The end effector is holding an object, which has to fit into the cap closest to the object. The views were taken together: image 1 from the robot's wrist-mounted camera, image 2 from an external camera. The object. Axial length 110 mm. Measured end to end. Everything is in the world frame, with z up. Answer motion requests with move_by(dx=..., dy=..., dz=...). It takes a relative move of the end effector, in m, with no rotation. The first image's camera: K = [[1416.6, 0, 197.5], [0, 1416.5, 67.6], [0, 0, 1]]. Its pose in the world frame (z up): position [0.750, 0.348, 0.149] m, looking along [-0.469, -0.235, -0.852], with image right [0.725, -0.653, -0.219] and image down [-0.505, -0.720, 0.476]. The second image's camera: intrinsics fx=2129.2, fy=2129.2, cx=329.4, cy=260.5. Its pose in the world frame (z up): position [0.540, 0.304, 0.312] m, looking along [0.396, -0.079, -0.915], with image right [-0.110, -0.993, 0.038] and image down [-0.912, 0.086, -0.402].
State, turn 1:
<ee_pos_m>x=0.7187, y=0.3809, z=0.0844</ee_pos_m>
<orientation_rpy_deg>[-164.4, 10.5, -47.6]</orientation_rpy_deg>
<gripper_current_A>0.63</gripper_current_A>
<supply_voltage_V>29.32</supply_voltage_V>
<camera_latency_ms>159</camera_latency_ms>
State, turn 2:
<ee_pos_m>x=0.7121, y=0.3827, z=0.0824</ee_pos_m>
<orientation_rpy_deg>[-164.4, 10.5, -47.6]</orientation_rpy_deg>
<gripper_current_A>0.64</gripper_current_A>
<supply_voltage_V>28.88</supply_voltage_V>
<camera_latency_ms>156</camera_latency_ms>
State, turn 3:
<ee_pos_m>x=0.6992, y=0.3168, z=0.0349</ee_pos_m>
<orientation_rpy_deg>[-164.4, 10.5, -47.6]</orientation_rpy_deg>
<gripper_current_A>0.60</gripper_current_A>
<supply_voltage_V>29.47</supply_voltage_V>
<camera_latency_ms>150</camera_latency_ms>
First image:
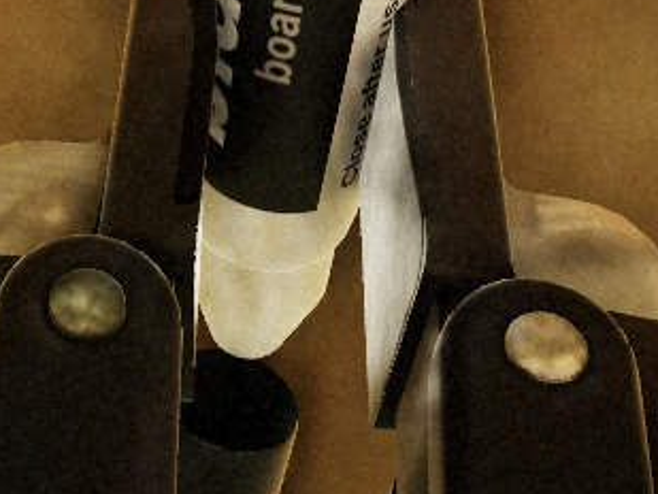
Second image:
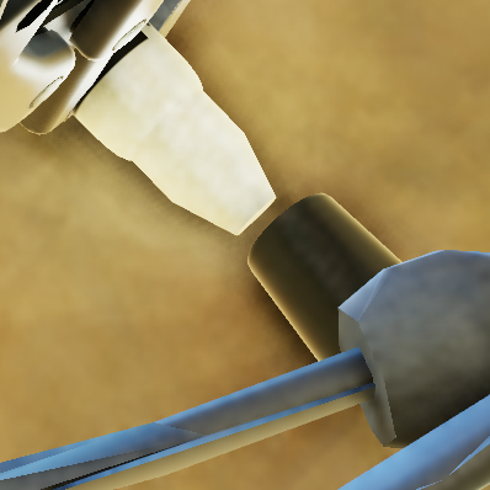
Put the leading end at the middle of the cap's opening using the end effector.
move_by(dx=-0.0050, dy=-0.0042, dz=0.0046)
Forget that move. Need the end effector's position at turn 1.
x=0.7187, y=0.3809, z=0.0844
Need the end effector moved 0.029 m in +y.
move_by(dx=0.0000, dy=0.0290, dz=0.0000)
